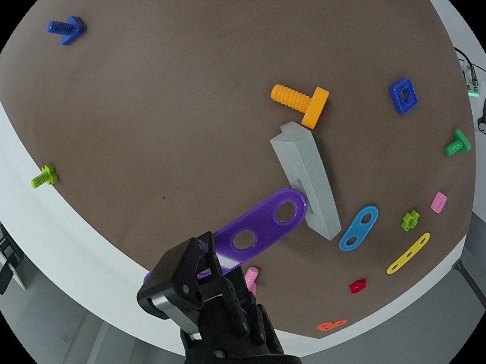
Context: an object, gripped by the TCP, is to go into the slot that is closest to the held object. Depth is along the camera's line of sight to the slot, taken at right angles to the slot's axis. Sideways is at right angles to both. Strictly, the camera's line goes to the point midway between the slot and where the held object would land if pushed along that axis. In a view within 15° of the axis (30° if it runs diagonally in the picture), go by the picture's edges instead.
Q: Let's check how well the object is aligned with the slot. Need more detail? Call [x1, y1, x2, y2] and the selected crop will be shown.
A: [210, 150, 370, 310]
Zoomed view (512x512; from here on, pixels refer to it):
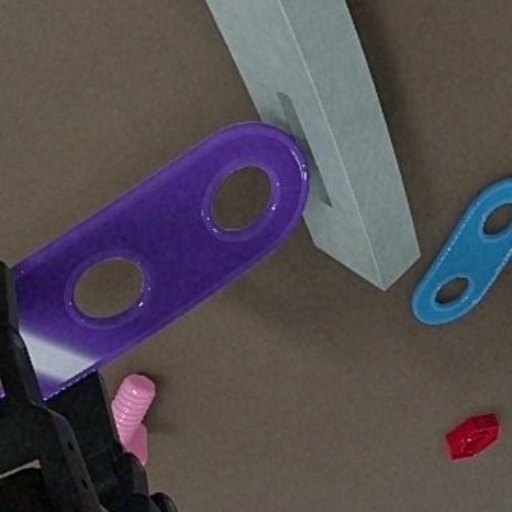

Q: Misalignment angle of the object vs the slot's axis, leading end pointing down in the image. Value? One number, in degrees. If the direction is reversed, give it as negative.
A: +3

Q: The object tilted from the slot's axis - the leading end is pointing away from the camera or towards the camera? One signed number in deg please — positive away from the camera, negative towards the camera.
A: -4

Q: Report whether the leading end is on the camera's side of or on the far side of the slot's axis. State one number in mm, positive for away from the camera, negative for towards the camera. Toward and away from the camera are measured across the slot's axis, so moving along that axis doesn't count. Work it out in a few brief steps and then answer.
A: Leading end at [303, 154], slot at [306, 152]
Gap along the axis ≈ 1.0 mm
Pushed straight in, it lands at [305, 152]
Its miss has a component of 0.5 px away from the camera
Scale that way ≈ 1.13 px/mm
Offset = 0.5 / 1.13 = 0.4 mm
So: +0.4

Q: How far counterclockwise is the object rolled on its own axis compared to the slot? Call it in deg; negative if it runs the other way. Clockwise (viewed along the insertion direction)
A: +1
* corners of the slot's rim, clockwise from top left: [274, 89], [289, 95], [333, 209], [320, 201]
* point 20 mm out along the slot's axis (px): [262, 188]
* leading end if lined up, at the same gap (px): [304, 154]
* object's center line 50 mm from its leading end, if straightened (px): [187, 246]
